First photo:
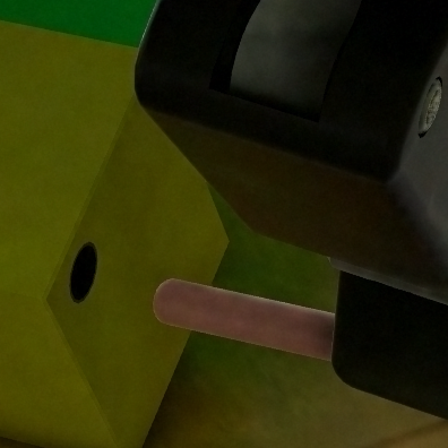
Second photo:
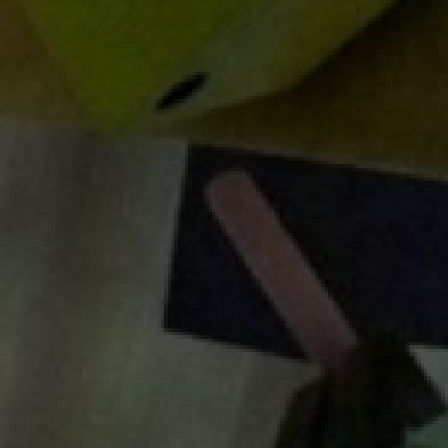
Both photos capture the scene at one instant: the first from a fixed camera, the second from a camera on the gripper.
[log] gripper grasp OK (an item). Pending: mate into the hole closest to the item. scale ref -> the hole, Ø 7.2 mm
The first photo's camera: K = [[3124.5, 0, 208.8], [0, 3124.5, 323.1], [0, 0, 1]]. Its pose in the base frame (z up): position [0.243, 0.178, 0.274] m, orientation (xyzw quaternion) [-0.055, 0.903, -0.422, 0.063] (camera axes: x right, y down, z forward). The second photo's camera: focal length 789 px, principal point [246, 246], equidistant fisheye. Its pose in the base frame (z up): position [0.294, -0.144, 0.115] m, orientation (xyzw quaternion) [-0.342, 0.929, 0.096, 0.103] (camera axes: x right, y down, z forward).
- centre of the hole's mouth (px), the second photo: [181, 92]

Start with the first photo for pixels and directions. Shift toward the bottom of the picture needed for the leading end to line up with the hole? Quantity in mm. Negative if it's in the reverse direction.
-1.1

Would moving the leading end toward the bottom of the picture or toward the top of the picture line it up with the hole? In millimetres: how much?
1.1 mm up
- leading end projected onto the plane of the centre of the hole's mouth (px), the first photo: [76, 279]
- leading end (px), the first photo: [157, 298]
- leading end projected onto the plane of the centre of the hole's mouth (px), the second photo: [169, 101]
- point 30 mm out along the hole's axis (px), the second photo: [317, 293]

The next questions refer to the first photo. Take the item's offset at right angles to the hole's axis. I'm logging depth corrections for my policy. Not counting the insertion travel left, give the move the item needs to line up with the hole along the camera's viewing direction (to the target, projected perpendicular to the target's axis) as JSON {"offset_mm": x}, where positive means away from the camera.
{"offset_mm": 1.6}

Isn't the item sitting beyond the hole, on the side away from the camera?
No
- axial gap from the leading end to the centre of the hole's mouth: 11.6 mm
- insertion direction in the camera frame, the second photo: [-0.56, -0.83, 0.05]
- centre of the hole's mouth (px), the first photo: [83, 272]
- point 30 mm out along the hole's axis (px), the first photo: [296, 321]
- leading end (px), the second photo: [220, 177]
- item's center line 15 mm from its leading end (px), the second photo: [287, 279]
